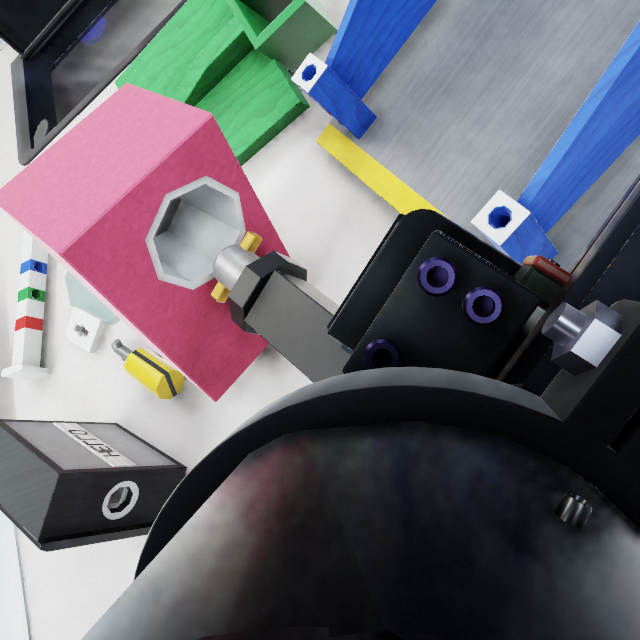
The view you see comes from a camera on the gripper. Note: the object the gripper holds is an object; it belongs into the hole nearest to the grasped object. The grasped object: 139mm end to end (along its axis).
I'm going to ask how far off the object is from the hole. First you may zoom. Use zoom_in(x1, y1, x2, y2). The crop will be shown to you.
zoom_in(110, 120, 400, 410)
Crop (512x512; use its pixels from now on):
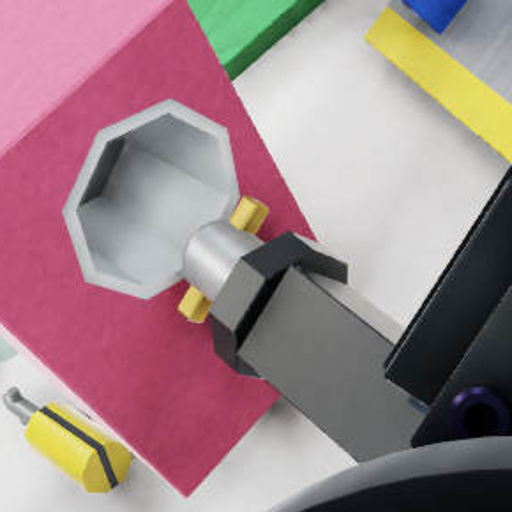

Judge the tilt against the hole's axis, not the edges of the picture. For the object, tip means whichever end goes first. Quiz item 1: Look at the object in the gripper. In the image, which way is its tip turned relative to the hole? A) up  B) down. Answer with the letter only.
A

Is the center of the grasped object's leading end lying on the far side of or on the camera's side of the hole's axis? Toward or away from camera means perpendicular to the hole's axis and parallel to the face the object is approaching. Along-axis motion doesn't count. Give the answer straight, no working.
Far side

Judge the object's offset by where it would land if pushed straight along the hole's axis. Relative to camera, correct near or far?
Near

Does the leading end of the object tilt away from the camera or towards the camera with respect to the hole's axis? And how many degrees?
Towards, 4.6°

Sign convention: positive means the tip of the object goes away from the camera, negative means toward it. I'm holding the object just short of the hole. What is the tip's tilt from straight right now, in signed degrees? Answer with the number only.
-4.6
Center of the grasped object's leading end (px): (209, 249)
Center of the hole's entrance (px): (158, 203)
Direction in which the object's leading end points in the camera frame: [-0.68, -0.54, 0.49]
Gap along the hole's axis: 1.8 mm
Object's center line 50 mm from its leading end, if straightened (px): (382, 351)
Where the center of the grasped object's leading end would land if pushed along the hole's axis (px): (204, 246)
